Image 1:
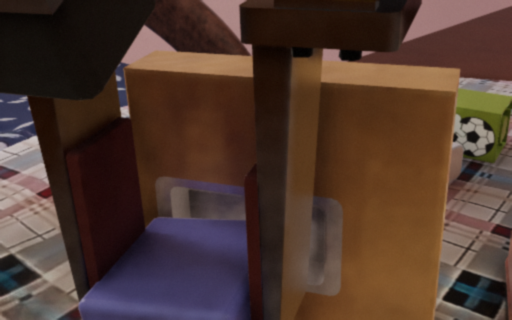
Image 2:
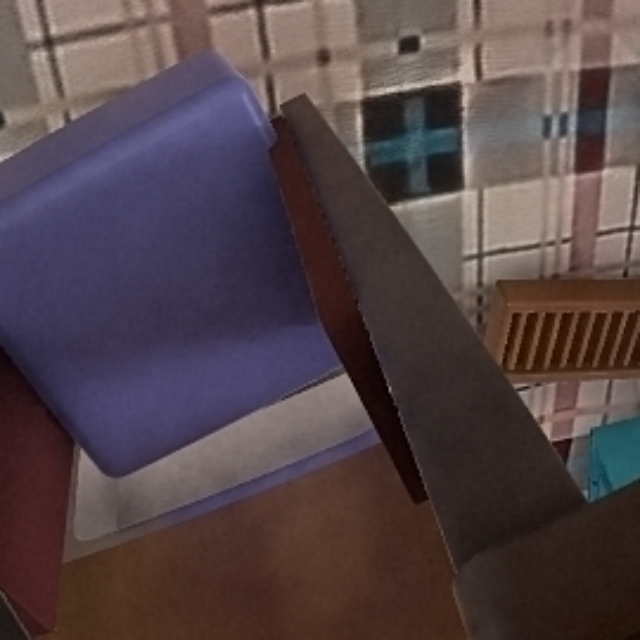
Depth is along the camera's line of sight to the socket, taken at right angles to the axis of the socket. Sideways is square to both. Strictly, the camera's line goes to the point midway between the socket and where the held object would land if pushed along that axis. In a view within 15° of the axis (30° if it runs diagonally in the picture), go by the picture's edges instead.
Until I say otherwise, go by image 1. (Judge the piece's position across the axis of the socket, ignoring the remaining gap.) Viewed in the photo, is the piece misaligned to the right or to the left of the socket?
Left

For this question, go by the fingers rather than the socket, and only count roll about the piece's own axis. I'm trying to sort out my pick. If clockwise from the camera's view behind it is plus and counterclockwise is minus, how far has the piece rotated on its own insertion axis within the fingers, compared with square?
-8°

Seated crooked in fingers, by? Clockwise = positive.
-8°

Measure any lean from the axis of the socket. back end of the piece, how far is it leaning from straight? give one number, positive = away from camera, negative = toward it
+2°

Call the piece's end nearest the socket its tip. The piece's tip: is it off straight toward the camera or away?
Toward, by 2°.

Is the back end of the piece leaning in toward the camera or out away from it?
away

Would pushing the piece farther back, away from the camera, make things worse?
Yes

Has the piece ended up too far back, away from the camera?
Yes

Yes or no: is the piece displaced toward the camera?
No

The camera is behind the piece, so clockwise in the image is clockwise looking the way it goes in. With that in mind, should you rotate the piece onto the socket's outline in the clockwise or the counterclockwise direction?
Rotate it in the clockwise direction.

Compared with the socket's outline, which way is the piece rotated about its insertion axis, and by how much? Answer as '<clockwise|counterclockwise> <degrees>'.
counterclockwise 7
